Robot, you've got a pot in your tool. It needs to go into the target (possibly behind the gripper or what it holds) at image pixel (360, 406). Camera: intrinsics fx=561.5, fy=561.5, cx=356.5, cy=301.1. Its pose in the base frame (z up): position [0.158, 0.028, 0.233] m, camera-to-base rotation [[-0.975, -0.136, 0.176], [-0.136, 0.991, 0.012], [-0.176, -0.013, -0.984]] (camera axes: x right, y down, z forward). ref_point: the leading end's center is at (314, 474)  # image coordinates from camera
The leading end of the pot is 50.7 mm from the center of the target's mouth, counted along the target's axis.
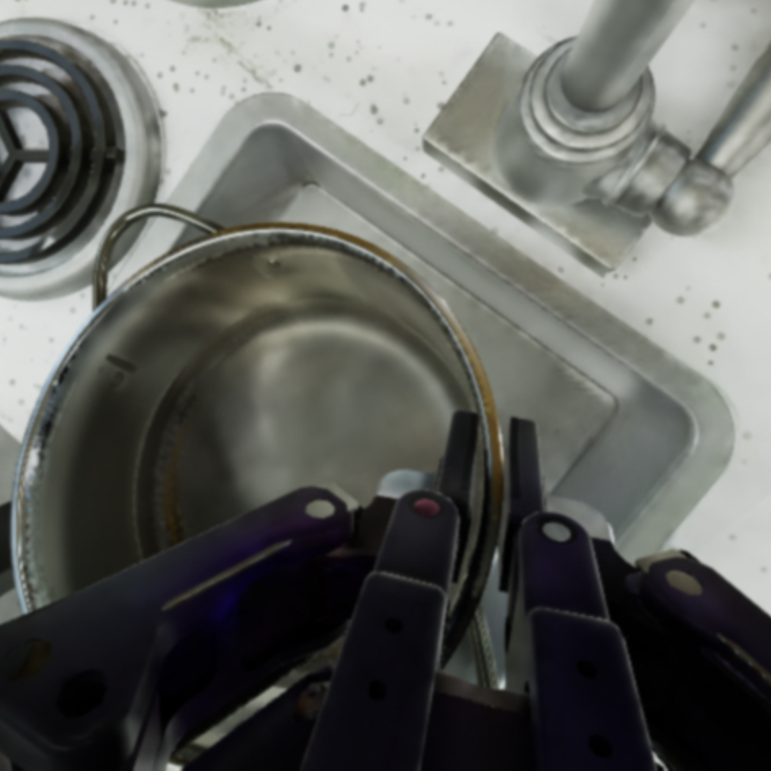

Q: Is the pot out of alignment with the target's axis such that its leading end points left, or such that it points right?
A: right
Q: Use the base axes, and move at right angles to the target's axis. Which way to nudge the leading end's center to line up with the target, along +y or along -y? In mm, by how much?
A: -y, 15.5 mm
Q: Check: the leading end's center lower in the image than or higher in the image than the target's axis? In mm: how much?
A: lower, 14.6 mm
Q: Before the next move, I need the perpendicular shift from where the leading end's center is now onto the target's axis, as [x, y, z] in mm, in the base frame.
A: [-5.4, -15.5, 0.0]
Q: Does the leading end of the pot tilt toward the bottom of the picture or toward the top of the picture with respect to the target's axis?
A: down
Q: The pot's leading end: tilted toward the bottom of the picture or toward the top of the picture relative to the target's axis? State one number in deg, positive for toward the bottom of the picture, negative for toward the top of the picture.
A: 20.1
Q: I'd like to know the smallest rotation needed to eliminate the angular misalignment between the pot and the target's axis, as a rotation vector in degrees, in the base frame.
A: [-19, -9, 0]
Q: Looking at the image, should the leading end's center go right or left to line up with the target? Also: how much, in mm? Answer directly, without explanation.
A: right, 7.4 mm
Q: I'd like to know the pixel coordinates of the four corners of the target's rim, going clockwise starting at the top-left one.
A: (263, 110), (713, 425), (466, 727), (73, 391)
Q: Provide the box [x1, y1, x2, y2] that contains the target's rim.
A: [73, 110, 713, 727]
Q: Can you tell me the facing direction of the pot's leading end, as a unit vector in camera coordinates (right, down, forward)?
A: [0.26, 0.36, 0.90]
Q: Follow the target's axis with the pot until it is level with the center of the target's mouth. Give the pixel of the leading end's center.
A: (343, 440)
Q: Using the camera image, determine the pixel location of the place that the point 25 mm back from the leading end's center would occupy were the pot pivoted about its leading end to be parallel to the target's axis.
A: (293, 498)
